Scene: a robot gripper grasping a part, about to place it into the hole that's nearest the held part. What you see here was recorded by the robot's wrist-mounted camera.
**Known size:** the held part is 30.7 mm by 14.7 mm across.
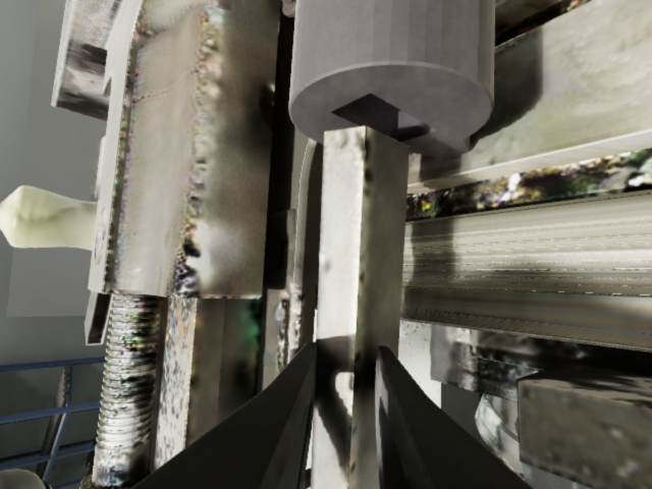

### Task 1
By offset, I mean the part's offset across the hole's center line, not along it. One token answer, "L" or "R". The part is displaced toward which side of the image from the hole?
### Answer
L
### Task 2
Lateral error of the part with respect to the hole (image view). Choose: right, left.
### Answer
Left
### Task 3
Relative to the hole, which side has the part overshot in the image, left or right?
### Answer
Left
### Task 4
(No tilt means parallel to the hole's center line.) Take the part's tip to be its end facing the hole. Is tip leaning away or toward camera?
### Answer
toward
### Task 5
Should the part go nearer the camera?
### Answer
Yes
